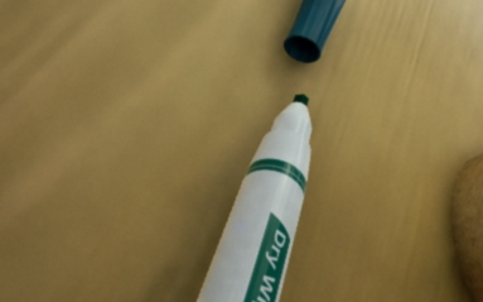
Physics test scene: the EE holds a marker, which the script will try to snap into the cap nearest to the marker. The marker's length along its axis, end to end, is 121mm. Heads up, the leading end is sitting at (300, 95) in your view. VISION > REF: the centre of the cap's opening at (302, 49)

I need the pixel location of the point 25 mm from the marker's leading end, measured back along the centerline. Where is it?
(284, 148)
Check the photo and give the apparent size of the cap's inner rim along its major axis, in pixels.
35
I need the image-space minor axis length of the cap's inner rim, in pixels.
23
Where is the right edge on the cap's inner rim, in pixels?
(318, 56)
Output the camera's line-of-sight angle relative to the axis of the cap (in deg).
50
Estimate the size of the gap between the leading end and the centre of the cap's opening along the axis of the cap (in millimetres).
21.7
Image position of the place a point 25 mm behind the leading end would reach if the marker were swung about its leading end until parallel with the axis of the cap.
(275, 156)
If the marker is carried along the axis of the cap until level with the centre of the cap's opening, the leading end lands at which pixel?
(319, 50)
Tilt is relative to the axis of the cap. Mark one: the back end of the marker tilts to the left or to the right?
right
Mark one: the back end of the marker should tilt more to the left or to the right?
left
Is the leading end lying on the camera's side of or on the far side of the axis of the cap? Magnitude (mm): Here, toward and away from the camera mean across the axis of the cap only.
3.5 mm to the camera's side
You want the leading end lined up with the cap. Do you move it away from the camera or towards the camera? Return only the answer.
away
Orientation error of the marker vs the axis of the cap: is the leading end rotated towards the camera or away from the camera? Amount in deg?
12 degrees away
